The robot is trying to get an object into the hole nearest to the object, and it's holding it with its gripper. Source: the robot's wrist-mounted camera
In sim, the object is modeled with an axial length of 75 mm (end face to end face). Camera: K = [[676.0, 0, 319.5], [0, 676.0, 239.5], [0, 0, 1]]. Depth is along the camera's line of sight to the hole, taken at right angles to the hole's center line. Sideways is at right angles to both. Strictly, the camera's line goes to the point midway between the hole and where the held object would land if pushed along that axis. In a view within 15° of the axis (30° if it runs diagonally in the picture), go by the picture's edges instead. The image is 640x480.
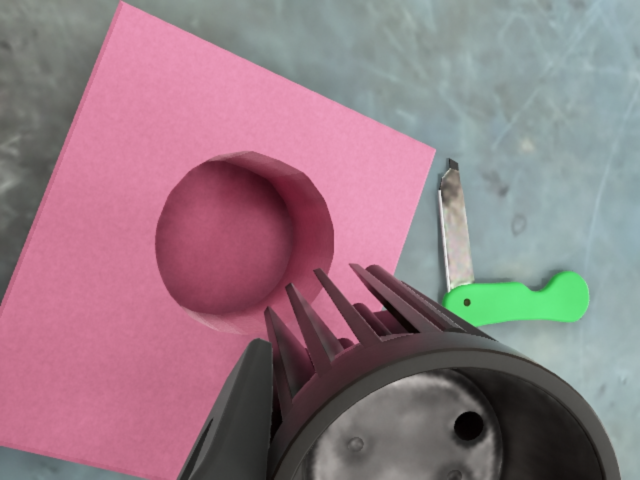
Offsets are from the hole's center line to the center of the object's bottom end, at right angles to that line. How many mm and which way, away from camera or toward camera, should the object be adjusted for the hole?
25.5 mm toward the camera.
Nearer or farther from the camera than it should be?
farther
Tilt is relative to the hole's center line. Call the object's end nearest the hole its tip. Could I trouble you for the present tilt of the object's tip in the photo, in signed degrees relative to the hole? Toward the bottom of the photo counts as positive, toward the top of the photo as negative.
-10°
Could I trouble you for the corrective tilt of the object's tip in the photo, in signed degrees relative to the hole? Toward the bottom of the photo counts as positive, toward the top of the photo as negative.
+10°
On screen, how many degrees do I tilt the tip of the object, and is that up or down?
10°, down
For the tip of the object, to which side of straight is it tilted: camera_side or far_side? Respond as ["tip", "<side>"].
["tip", "far_side"]
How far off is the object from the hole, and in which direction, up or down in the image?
16.7 mm down
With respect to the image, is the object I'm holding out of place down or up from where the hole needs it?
down
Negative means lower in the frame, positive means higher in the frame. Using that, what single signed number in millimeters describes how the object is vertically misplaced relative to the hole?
-16.7 mm
